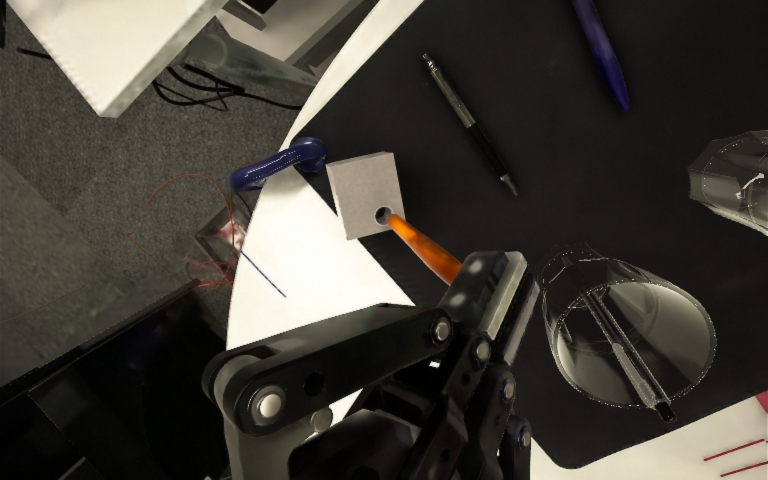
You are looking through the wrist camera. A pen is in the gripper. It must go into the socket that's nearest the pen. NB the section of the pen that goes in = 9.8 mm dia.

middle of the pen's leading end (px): [386, 214]
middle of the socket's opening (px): [384, 215]
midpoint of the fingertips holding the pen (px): [508, 269]
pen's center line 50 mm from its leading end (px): [410, 234]
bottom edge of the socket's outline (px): [384, 224]
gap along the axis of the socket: 3.0 mm
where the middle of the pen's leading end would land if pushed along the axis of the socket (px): [385, 213]
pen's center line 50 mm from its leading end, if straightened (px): [406, 229]
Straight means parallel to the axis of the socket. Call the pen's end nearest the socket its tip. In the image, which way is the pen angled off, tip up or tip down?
Tip up
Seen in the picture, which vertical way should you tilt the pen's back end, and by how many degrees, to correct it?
Up, 4°
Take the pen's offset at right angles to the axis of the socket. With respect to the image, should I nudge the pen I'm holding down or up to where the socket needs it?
down
